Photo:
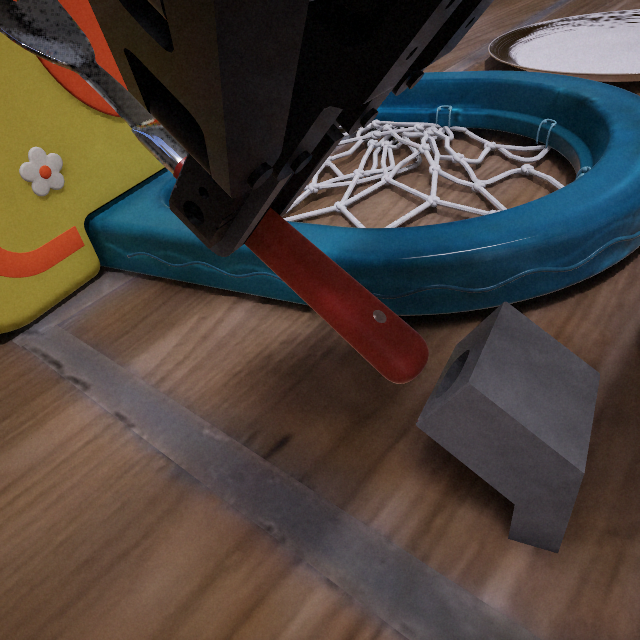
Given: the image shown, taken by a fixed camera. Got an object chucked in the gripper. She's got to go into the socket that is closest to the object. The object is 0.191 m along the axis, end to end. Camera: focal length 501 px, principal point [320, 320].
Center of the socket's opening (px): [452, 373]
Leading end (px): [420, 371]
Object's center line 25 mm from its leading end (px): [353, 310]
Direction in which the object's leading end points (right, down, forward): [0.74, 0.68, -0.02]
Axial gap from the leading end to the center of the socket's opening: 7 mm
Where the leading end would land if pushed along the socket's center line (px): [440, 387]
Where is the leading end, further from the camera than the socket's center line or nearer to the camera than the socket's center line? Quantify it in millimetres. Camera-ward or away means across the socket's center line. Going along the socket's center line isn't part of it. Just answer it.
1 mm further
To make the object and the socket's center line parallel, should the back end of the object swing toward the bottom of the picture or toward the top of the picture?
Down
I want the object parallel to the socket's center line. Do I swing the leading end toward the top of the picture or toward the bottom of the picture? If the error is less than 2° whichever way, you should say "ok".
Up
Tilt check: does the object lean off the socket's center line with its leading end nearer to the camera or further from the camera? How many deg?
2° further
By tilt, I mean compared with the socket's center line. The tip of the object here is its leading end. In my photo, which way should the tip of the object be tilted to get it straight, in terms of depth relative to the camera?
Toward the camera
